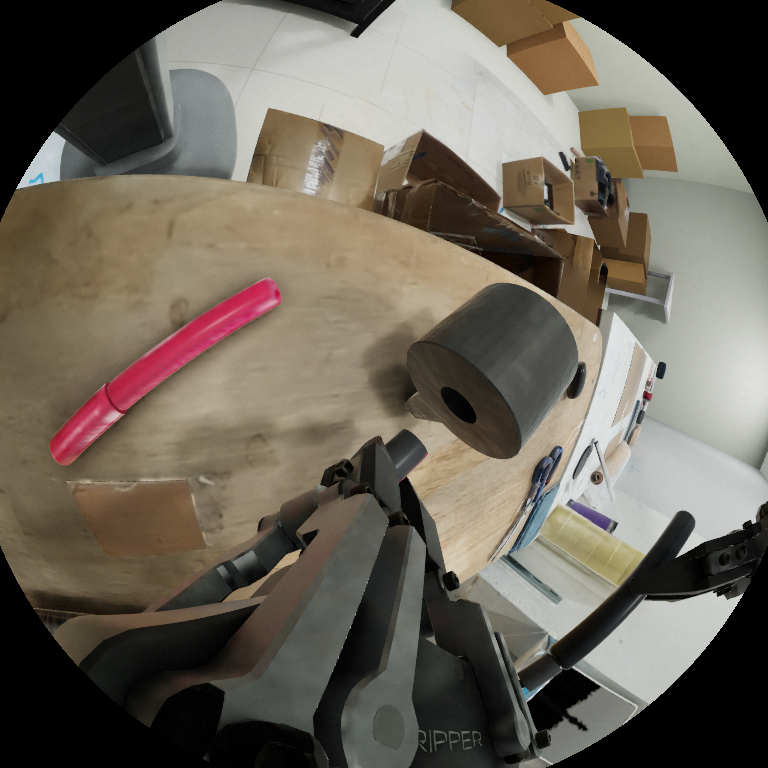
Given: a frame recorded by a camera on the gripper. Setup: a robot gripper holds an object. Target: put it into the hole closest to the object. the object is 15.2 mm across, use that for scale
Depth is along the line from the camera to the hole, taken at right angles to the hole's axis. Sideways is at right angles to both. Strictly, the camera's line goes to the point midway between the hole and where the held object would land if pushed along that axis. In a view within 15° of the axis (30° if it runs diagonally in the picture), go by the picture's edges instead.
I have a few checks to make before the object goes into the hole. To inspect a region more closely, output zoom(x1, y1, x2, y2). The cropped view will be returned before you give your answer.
zoom(360, 330, 500, 470)
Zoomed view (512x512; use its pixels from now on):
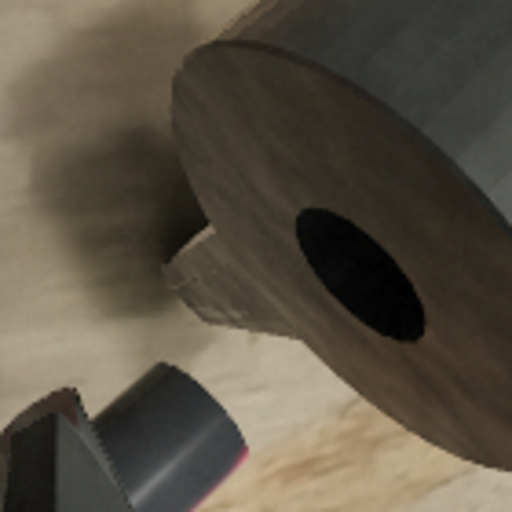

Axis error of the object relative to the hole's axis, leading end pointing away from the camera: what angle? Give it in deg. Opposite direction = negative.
+6

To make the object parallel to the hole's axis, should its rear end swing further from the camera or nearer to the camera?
Further

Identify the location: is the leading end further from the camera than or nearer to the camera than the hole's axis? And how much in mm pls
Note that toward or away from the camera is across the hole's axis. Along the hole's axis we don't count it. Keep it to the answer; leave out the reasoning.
3 mm further

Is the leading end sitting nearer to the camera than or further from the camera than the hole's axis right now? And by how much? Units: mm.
3 mm further

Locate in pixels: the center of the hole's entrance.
[358, 276]

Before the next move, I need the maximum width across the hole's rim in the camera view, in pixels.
176

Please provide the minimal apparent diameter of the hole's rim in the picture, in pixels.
69

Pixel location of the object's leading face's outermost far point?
[185, 426]

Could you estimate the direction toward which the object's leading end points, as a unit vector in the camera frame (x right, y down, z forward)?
[0.73, -0.59, 0.36]

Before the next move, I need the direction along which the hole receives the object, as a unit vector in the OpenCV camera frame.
[0.75, -0.62, 0.26]

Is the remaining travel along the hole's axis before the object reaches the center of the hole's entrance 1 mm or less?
No

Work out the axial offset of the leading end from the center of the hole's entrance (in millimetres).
24

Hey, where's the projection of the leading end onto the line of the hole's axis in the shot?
[211, 416]

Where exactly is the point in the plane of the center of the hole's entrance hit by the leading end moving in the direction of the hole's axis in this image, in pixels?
[343, 277]

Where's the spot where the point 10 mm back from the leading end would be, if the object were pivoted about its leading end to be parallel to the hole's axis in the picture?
[134, 472]
